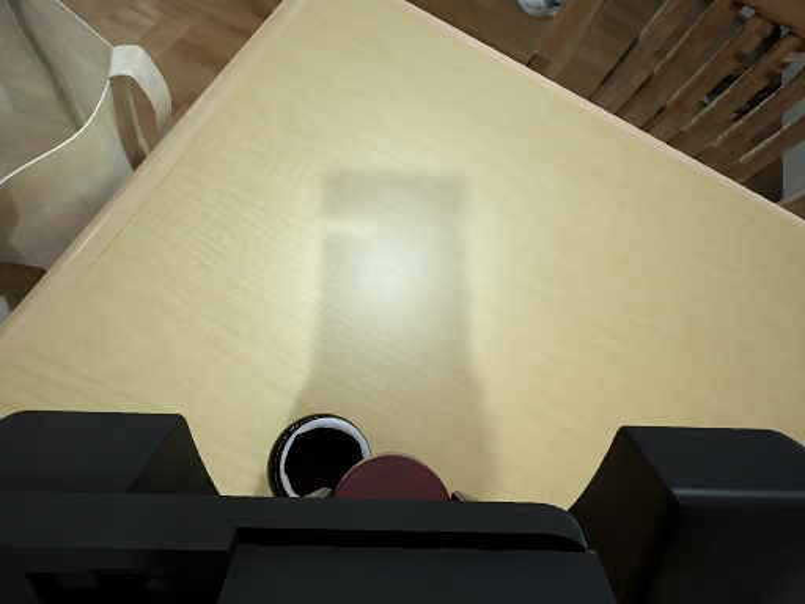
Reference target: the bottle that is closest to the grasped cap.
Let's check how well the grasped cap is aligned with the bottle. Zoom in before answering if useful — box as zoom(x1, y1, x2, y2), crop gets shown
zoom(250, 314, 540, 604)
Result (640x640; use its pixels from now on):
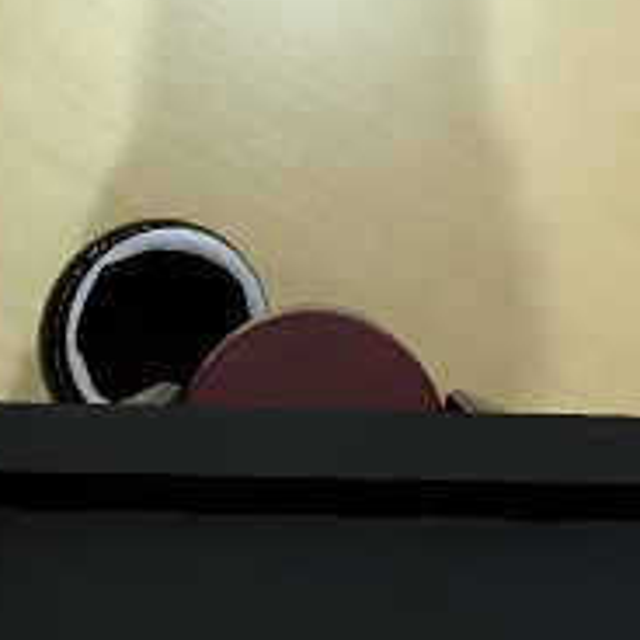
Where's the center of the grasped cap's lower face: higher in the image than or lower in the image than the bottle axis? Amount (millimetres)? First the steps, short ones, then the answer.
Leading end at [312, 444], bottle at [170, 329]
Gap along the axis ≈ 32.7 mm
Pushed straight on, it lands at [270, 434]
Its miss has a component of 104.6 px down in the image
Scale that way ≈ 5.98 px/mm
Offset = 104.6 / 5.98 = 17.5 mm
Answer: lower, 17.5 mm
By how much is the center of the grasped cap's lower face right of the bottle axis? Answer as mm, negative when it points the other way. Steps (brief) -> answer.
Leading end at [312, 444], bottle at [170, 329]
Gap along the axis ≈ 32.7 mm
Pushed straight on, it lands at [270, 434]
Its miss has a component of 104.2 px right
Scale that way ≈ 5.52 px/mm
Offset = 104.2 / 5.52 = 18.9 mm
Answer: 18.9
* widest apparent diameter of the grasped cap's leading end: 293 px
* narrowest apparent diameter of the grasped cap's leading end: 269 px
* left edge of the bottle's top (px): [66, 328]
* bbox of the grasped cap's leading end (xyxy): [176, 303, 446, 596]
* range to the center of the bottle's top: 20.0 cm
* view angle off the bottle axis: 6°
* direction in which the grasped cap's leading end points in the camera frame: [-0.03, 0.25, 0.97]
